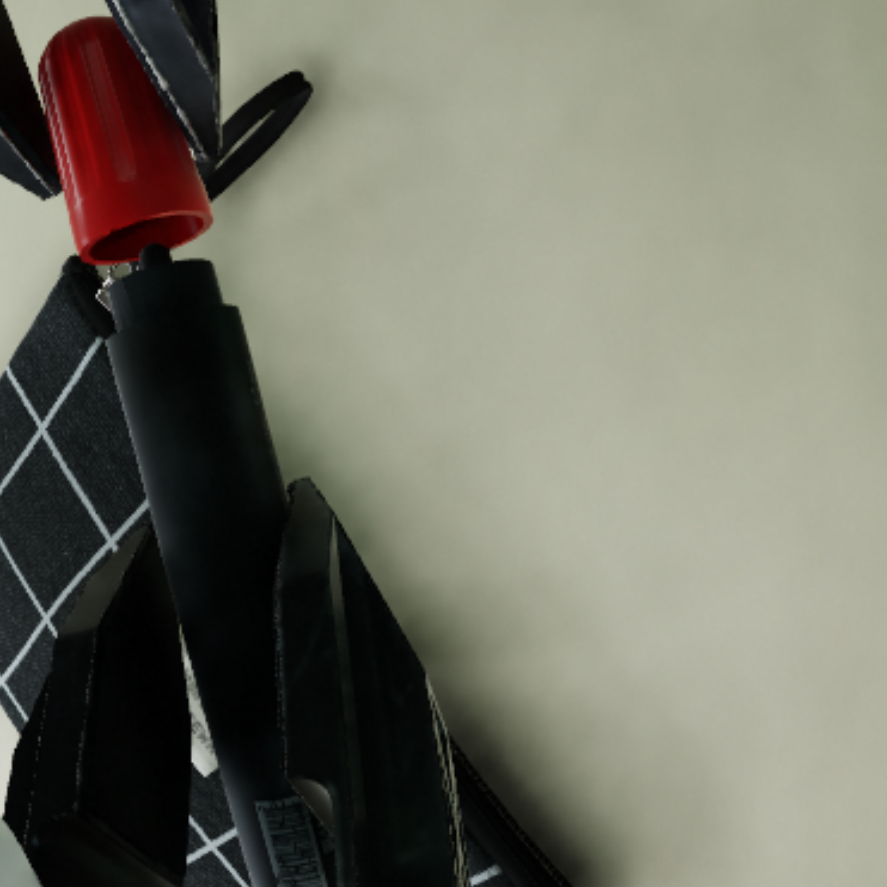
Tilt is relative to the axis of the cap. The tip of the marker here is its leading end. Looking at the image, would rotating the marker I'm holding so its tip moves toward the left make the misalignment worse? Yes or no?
No
